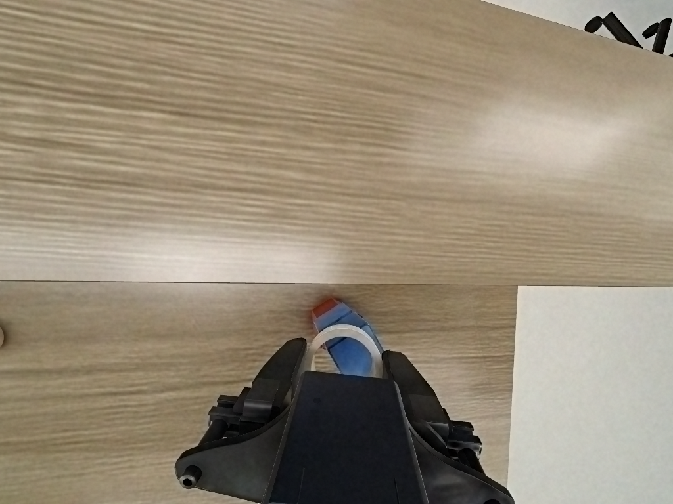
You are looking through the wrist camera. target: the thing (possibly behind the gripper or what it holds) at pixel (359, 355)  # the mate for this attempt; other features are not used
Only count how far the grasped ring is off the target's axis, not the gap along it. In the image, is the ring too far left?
Yes
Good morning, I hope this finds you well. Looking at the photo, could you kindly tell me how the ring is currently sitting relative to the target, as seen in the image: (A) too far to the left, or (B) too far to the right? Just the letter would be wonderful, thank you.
A
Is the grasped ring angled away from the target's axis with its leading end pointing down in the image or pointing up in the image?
down
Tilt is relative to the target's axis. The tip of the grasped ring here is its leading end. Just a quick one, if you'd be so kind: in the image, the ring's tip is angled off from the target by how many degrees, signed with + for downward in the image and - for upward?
+7°
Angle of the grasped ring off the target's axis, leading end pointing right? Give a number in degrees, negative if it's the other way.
14
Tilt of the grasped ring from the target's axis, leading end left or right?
right
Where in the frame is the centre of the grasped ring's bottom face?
[343, 360]
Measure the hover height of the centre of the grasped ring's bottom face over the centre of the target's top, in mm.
6.3 mm
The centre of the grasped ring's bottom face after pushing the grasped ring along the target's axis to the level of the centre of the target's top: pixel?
[340, 356]
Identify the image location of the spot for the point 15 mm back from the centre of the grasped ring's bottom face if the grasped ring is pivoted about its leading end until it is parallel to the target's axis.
[350, 372]
